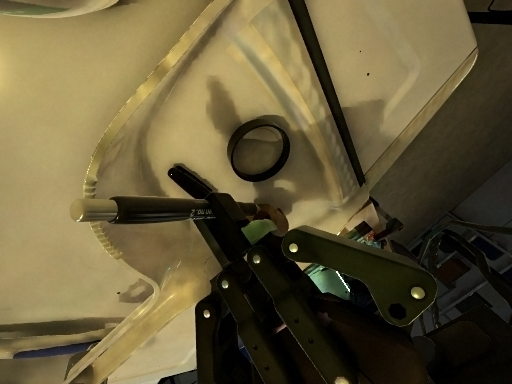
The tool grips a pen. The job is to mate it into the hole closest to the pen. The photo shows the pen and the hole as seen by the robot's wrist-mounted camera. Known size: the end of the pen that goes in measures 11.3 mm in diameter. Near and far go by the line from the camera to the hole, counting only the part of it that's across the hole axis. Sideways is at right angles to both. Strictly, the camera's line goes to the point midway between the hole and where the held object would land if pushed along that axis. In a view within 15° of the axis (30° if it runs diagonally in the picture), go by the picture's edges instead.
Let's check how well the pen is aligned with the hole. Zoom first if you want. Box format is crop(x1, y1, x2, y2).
crop(200, 160, 300, 260)
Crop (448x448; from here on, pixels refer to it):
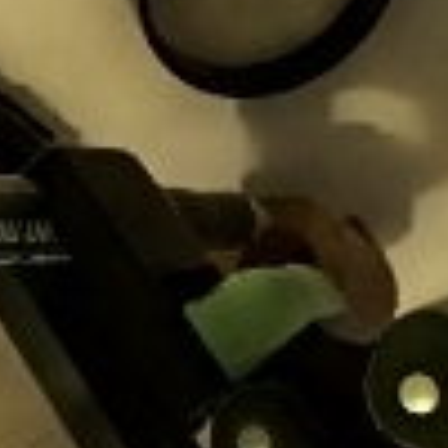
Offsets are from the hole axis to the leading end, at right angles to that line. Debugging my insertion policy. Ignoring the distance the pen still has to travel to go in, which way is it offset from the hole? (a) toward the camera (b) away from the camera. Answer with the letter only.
b
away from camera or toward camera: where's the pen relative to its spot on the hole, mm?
away from camera, 5.4 mm
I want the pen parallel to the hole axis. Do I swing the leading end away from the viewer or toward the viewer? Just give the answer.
toward
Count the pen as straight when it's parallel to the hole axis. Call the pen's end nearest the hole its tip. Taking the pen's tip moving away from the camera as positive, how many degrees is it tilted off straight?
6°
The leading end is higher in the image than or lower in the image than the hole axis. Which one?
higher
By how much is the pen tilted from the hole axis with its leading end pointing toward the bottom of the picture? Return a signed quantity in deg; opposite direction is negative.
-11
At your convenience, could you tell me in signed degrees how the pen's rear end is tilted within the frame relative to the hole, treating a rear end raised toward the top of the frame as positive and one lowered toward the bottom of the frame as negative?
-11°
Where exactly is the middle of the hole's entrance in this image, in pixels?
x=276, y=266
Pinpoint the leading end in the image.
x=266, y=220
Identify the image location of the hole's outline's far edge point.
x=243, y=248
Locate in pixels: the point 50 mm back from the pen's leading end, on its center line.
x=149, y=222
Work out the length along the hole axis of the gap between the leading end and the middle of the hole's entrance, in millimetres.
3.2 mm
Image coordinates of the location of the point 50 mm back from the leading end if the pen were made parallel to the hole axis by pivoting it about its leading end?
x=150, y=151
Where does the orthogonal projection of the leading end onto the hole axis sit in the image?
x=270, y=263
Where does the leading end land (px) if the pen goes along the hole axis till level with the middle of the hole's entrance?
x=271, y=223
